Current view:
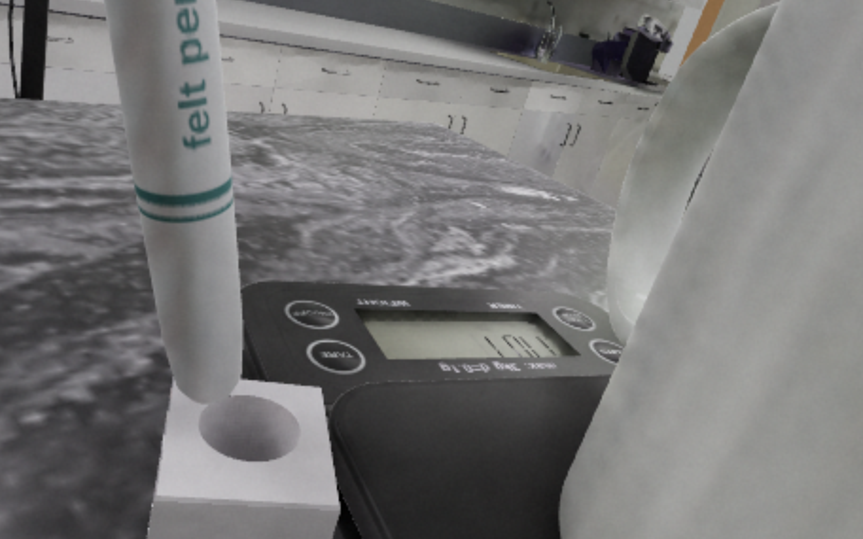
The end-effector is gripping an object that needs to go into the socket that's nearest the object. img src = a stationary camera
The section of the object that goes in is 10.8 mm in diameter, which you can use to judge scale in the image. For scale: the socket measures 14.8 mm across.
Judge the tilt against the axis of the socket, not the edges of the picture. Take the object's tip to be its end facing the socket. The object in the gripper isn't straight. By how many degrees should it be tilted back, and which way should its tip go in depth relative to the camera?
6°, tip toward the camera
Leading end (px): (210, 392)
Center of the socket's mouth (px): (250, 426)
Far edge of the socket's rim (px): (255, 396)
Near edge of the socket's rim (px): (245, 461)
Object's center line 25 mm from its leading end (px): (191, 236)
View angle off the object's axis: 49°
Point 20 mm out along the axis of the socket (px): (276, 309)
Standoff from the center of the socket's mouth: 5 mm
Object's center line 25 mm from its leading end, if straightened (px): (241, 232)
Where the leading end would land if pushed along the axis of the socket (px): (205, 422)
